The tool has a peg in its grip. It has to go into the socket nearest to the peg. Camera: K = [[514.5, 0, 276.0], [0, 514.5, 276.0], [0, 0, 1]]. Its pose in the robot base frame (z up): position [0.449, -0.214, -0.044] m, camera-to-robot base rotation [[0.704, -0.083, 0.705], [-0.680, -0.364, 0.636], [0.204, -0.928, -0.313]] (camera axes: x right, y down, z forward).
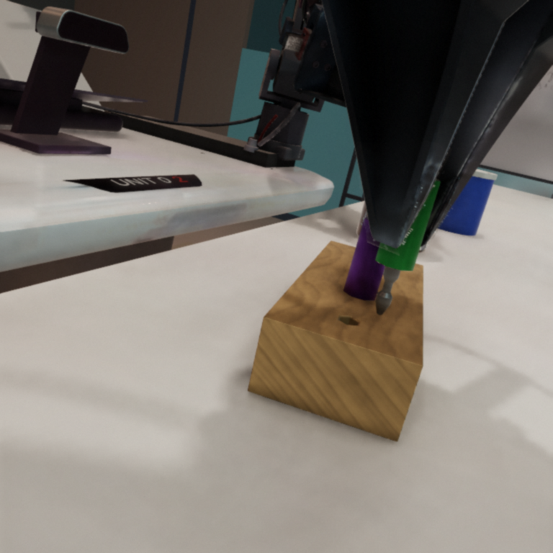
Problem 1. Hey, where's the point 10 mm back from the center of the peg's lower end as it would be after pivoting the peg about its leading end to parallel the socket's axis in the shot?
(388, 283)
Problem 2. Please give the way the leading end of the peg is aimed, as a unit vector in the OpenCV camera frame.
[-0.21, 0.93, 0.30]
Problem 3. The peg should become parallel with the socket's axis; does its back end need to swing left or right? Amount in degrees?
0 degrees
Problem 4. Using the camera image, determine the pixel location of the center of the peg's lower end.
(379, 314)
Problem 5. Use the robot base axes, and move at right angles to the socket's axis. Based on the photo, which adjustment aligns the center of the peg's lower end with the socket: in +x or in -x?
-x
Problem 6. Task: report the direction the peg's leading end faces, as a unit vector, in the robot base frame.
[-0.01, 0.00, -1.00]
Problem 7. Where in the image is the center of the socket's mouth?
(349, 320)
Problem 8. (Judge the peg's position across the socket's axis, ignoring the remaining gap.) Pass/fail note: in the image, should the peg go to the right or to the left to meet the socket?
To the left
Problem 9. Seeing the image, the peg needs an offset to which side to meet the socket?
The left
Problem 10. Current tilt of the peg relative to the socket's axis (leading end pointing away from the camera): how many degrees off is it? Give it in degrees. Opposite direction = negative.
-1
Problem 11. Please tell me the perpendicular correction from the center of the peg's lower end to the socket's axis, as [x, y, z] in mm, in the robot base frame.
[-8.6, 4.1, 0.0]
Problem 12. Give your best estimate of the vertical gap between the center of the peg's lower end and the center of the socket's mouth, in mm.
2.5 mm
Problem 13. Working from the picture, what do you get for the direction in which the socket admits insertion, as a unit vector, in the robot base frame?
[0.00, 0.00, -1.00]
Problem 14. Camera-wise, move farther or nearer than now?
Nearer
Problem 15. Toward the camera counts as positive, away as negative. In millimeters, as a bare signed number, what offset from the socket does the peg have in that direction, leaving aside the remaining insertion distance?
-5.3
